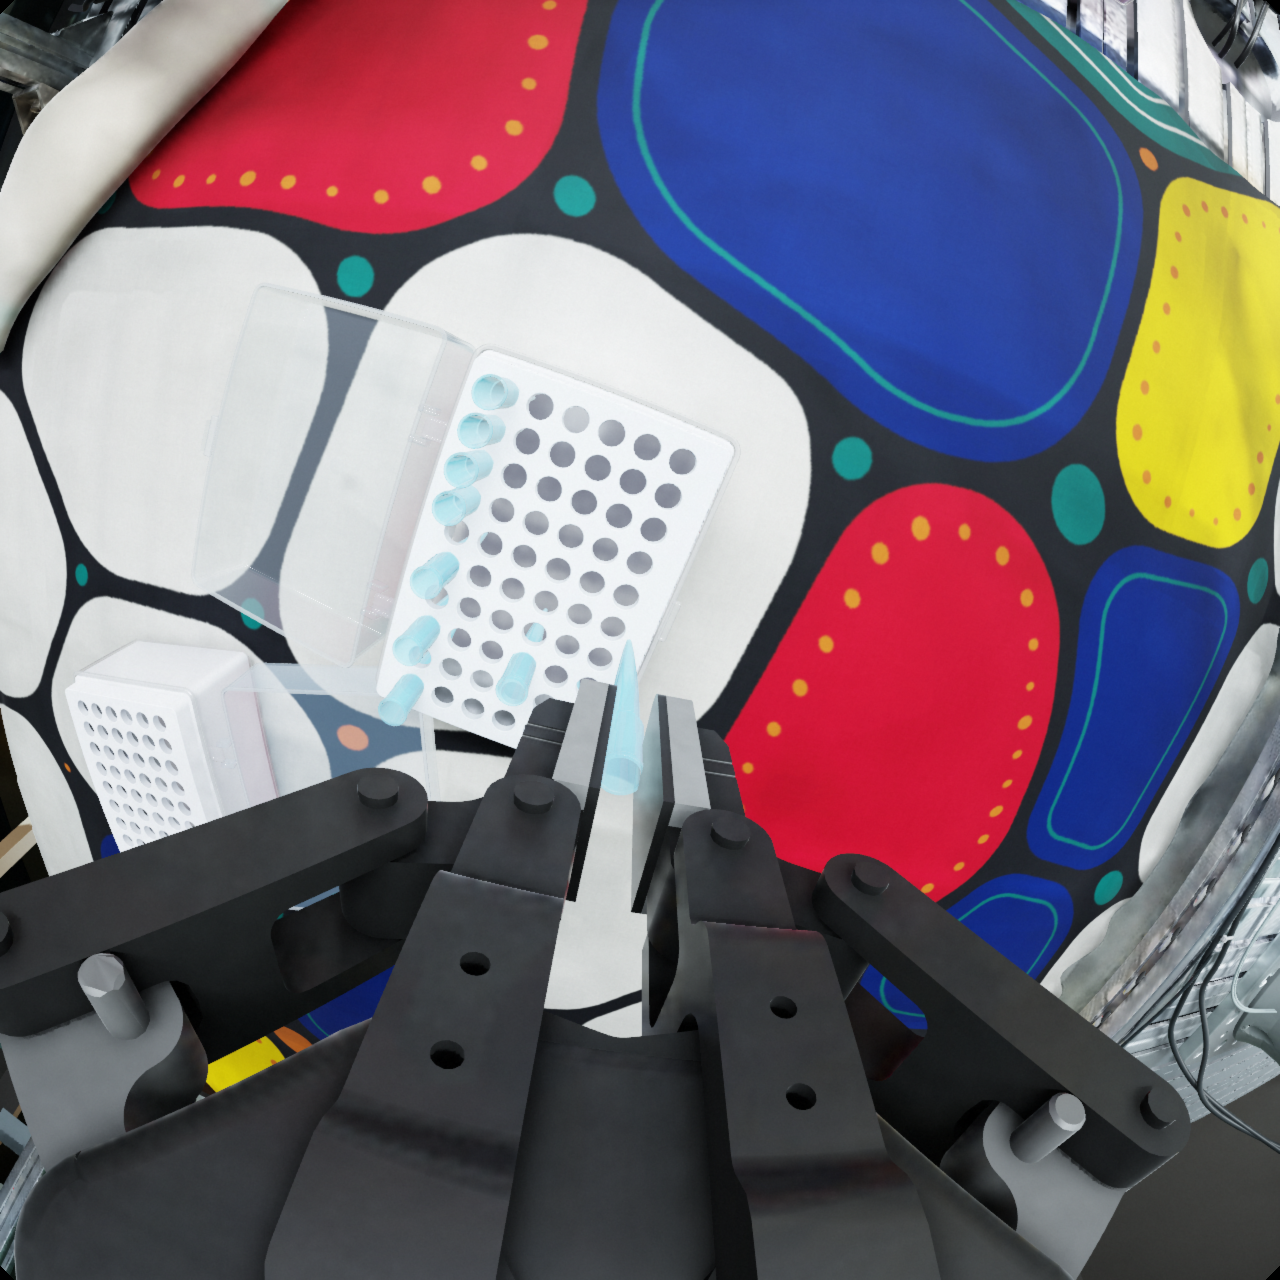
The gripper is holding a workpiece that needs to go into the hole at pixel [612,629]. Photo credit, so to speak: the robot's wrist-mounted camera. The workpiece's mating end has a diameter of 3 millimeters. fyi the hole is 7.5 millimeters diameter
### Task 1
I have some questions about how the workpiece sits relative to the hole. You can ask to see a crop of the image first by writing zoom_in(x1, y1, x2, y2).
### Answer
zoom_in(570, 590, 670, 690)
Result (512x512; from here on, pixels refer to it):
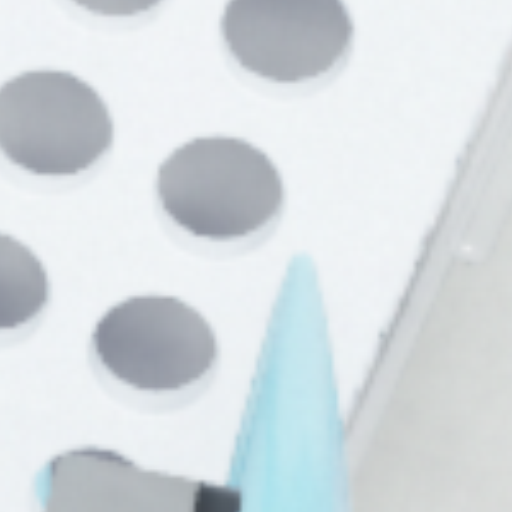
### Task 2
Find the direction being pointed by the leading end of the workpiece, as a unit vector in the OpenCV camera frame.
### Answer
[0.01, -0.35, 0.94]
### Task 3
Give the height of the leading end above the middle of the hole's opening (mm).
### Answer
4 mm
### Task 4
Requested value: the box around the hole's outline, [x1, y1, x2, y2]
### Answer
[152, 138, 282, 261]
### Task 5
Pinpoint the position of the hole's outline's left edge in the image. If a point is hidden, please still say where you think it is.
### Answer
(152, 194)
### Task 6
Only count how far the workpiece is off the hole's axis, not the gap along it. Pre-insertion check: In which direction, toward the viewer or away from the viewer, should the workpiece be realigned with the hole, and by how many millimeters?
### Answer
Toward the viewer, 2 mm
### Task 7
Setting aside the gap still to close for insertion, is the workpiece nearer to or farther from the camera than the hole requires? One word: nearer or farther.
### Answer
farther
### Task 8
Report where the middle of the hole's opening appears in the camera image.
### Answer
(217, 200)
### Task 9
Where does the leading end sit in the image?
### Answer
(301, 264)
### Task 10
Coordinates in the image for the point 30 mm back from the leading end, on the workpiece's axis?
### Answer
(287, 484)
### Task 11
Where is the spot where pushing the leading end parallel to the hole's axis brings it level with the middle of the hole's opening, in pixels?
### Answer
(302, 239)
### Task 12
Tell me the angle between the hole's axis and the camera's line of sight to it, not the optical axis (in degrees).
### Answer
20°
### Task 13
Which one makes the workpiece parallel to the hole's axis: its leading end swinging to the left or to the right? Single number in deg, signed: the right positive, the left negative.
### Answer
-1
